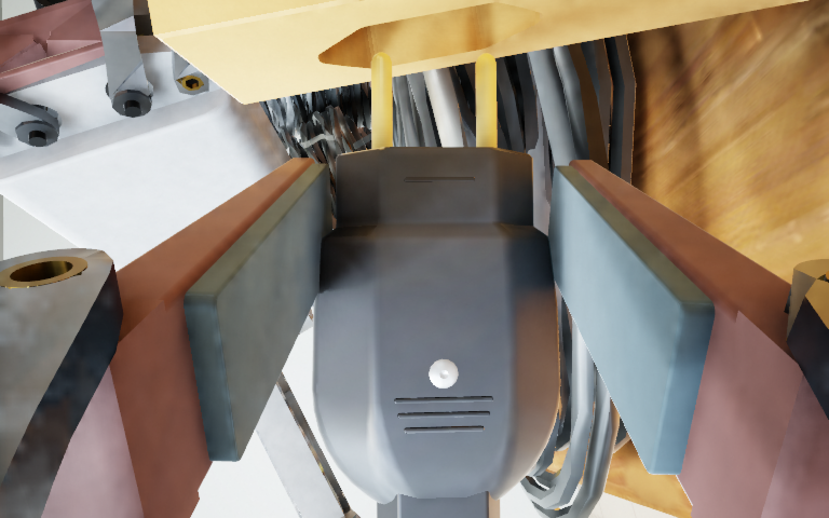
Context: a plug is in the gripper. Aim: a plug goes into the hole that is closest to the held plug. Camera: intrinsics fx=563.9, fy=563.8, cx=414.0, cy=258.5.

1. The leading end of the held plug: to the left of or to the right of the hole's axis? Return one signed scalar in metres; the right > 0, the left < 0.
0.000
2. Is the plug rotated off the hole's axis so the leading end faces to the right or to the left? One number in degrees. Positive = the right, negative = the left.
9.2
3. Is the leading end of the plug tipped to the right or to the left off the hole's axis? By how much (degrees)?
right, 9.2 degrees
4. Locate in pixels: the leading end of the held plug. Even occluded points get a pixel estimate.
(433, 54)
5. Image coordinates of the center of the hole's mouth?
(429, 39)
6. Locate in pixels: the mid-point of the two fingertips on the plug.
(439, 212)
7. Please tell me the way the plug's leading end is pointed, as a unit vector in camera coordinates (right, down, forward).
[-0.01, -1.00, 0.00]
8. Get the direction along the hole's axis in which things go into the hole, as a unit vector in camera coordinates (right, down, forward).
[-0.17, -0.99, 0.00]
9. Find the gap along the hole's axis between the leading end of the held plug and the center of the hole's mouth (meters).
0.003 m
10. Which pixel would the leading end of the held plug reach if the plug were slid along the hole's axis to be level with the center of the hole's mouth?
(431, 37)
